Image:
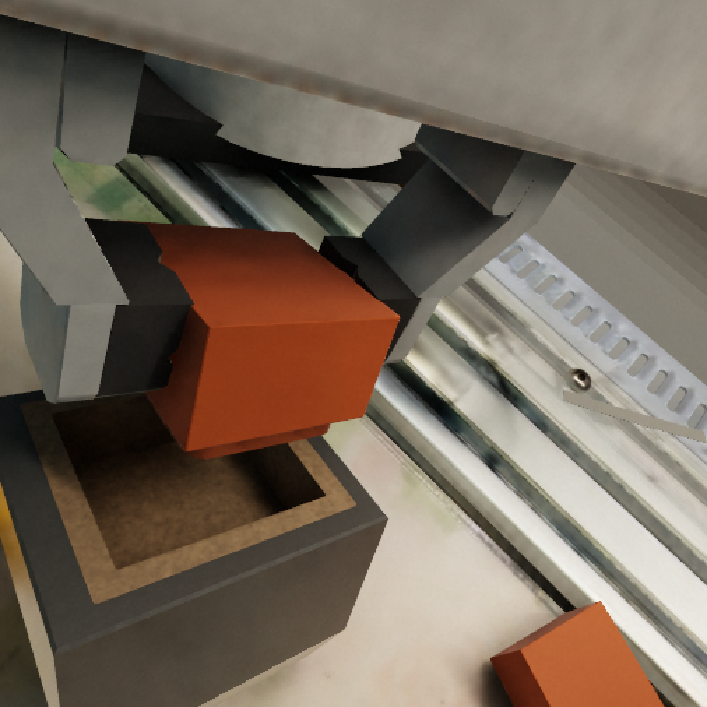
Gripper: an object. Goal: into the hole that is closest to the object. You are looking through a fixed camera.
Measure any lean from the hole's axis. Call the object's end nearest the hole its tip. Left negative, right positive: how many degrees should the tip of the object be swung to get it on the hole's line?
4°

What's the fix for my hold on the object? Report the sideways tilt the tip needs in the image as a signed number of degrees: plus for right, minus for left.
4°

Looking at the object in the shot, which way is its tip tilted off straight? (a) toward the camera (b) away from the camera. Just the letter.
a

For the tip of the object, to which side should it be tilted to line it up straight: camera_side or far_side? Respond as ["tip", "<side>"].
["tip", "far_side"]

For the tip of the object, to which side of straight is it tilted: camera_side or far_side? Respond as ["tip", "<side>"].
["tip", "camera_side"]

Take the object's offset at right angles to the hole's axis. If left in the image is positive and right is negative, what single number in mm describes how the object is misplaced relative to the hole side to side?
-6 mm

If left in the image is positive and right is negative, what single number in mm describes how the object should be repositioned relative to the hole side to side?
+6 mm
